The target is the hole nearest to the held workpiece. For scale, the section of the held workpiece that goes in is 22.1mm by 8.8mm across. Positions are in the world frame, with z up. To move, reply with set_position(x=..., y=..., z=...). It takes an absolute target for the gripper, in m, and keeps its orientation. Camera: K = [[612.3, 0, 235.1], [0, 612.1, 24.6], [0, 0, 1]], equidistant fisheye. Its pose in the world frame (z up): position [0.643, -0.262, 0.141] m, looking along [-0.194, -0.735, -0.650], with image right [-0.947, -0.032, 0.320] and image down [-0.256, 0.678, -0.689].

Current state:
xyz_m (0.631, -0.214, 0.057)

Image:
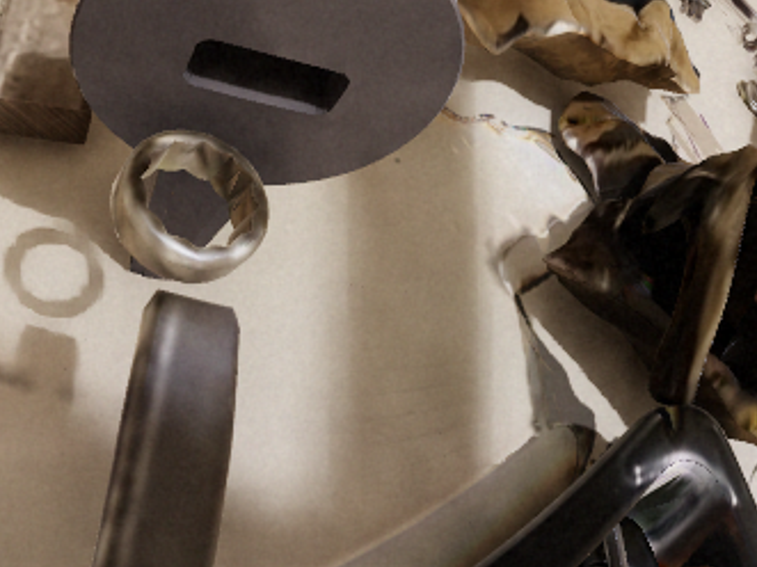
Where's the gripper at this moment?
(0.631, -0.214, 0.057)
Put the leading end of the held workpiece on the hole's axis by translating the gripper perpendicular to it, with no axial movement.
set_position(x=0.625, y=-0.214, z=0.069)
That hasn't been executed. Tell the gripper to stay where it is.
set_position(x=0.631, y=-0.214, z=0.057)
